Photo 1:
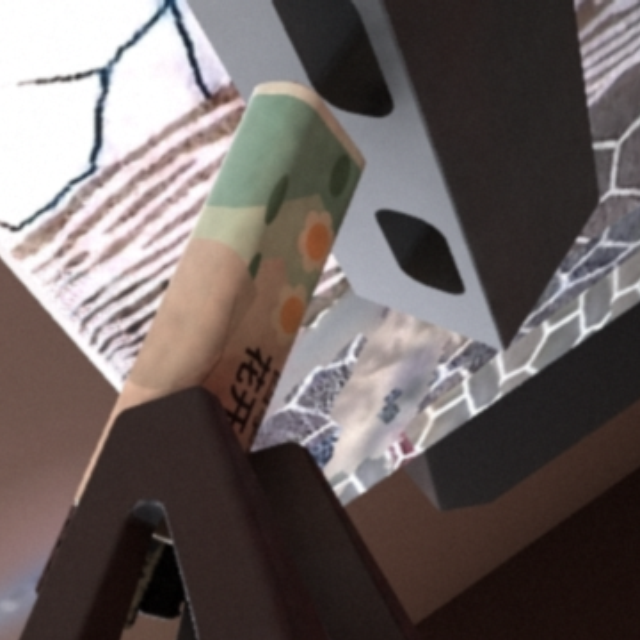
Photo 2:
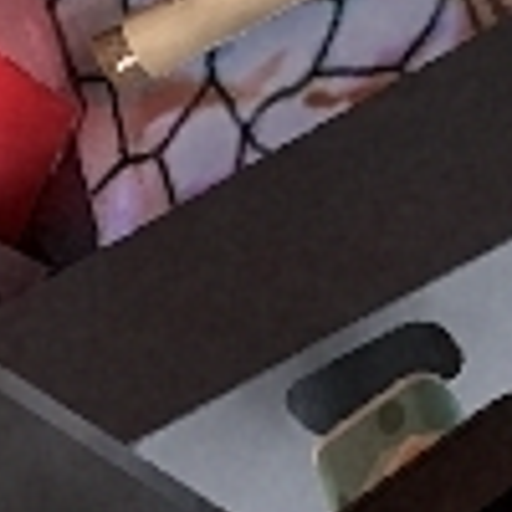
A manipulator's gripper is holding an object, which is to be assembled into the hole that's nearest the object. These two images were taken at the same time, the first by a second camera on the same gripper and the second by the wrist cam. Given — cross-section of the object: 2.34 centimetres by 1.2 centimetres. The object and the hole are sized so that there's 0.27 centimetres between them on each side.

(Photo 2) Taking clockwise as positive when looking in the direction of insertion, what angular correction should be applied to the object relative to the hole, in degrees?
4.0°
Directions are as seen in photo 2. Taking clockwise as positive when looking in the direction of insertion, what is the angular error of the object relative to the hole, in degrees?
-4.0°
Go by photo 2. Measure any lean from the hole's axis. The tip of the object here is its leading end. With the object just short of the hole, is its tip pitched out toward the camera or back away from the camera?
Back away from the camera
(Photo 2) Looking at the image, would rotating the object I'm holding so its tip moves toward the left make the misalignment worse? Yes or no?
Yes
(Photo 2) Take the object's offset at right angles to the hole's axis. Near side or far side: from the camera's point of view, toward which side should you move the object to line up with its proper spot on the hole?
Far side
